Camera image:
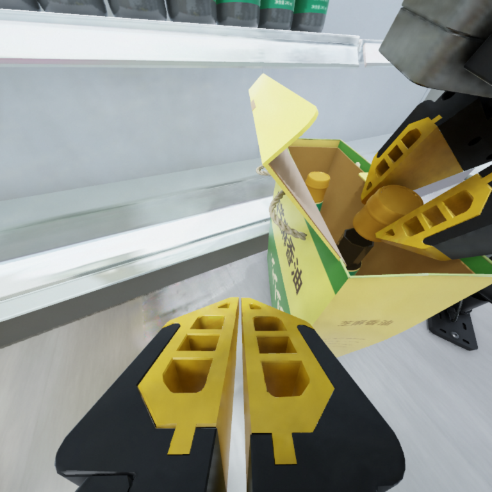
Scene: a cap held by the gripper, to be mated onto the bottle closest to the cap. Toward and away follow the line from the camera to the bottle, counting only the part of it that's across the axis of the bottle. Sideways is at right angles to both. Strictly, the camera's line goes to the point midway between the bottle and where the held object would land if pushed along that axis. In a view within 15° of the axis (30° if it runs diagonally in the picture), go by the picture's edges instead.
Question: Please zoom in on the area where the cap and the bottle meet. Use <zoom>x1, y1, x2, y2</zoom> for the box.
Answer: <zoom>300, 150, 410, 260</zoom>
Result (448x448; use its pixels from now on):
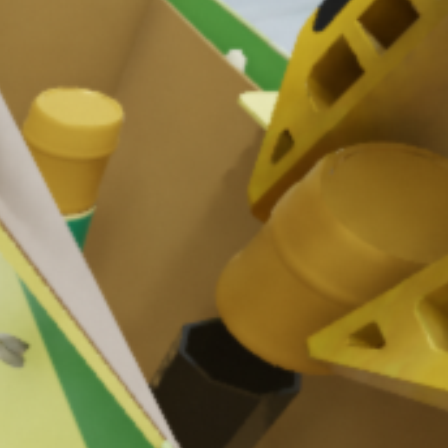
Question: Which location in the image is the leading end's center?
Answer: [295, 309]
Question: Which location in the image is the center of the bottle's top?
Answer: [240, 355]
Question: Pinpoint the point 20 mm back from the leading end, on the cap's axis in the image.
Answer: [356, 250]
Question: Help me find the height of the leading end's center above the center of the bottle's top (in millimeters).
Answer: 14.7
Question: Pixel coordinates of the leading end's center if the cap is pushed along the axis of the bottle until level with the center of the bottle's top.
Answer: [261, 356]
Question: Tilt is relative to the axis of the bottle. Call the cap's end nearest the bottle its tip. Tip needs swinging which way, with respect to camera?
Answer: Toward the camera.
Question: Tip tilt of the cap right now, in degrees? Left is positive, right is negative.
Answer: +8°
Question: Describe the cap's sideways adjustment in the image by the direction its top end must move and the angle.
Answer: Left, 8°
